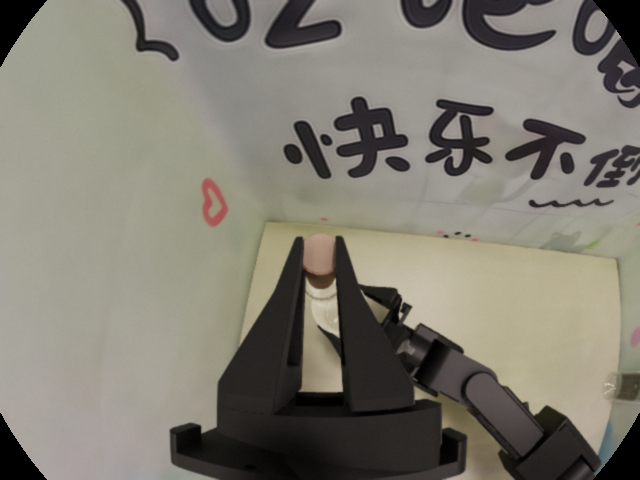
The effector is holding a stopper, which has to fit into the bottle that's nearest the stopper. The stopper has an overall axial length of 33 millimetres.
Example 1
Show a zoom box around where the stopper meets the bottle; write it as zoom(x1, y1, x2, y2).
zoom(270, 240, 370, 340)
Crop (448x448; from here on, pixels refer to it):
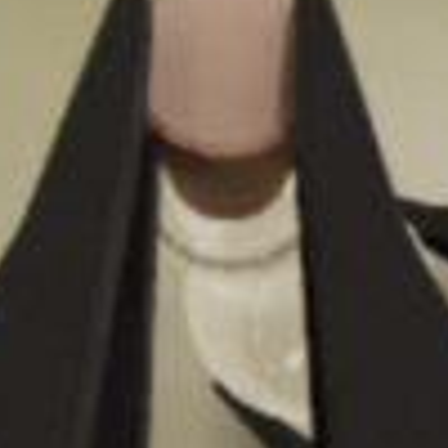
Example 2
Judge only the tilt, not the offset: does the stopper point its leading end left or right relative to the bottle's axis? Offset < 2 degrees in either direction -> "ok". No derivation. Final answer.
Left
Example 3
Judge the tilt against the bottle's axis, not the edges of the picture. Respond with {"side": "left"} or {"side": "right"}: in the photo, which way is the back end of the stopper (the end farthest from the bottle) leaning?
{"side": "right"}
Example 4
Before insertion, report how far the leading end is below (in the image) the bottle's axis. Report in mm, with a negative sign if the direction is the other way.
0
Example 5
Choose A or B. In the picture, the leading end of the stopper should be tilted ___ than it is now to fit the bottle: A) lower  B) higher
B
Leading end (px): (228, 164)
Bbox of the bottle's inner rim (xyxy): [154, 93, 312, 249]
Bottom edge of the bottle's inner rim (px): (233, 249)
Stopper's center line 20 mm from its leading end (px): (228, 104)
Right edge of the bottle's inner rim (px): (313, 167)
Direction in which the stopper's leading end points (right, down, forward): [0.01, 0.49, 0.87]
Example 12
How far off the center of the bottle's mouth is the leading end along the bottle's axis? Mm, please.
Unclear from nearly end-on: about 0 to 14 mm. A look from the side would help.
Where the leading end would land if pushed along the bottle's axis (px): (231, 168)
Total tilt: 11 degrees
